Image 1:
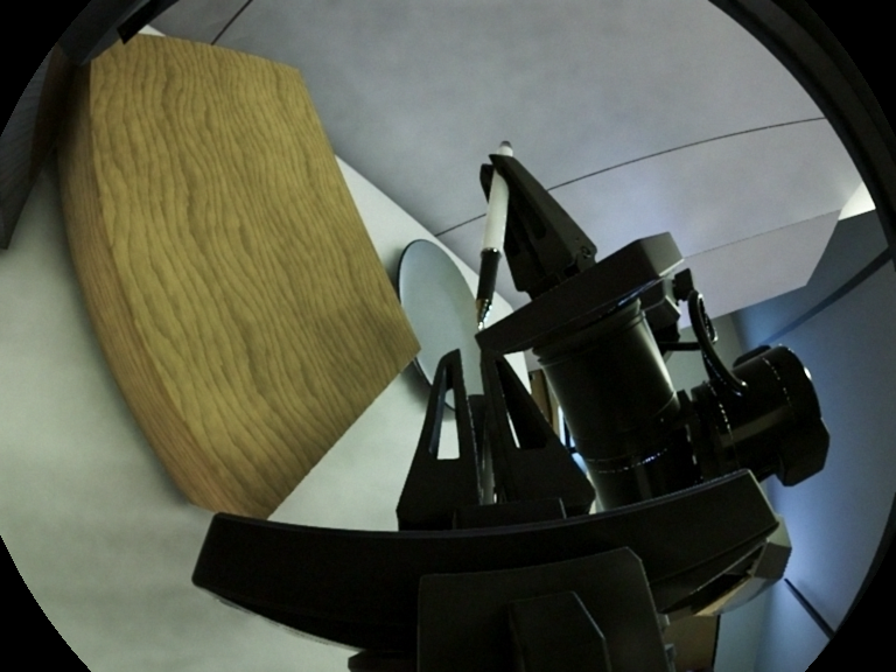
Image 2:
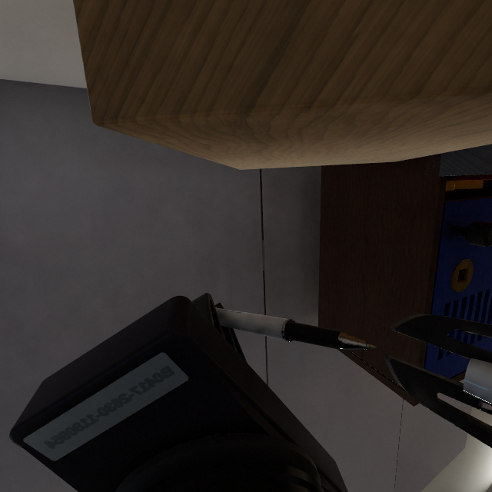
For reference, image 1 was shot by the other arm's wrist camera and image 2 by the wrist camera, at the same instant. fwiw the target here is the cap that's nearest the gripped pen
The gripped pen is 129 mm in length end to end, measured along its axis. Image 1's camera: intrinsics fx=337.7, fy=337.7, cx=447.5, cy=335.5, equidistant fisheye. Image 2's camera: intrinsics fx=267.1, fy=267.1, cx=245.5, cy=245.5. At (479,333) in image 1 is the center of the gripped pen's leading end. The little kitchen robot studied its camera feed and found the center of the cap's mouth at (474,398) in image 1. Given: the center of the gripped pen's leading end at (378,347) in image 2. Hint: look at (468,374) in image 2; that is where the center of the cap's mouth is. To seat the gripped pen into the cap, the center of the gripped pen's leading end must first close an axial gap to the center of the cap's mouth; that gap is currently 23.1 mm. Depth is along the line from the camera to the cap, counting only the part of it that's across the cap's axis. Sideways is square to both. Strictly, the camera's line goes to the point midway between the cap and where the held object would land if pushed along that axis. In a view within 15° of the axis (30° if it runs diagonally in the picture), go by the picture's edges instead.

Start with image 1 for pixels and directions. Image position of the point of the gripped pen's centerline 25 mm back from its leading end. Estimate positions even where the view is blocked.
(487,277)
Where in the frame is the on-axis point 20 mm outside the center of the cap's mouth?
(471,345)
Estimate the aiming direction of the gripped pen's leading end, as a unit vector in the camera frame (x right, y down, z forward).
[-0.18, 0.88, -0.43]
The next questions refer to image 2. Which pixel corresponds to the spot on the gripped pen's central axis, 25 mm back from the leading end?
(313,334)
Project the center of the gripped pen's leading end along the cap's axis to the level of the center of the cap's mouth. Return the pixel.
(469,385)
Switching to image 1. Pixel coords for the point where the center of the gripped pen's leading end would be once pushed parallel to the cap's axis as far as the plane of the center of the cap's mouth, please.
(483,394)
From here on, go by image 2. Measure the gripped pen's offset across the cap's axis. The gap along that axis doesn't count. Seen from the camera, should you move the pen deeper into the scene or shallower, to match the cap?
Shallower
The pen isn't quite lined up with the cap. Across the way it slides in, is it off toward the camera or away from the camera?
away
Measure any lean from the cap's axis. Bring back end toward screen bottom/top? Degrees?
Toward screen top, 12°
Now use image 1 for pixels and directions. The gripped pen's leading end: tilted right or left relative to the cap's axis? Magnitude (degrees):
Left, 12 deg
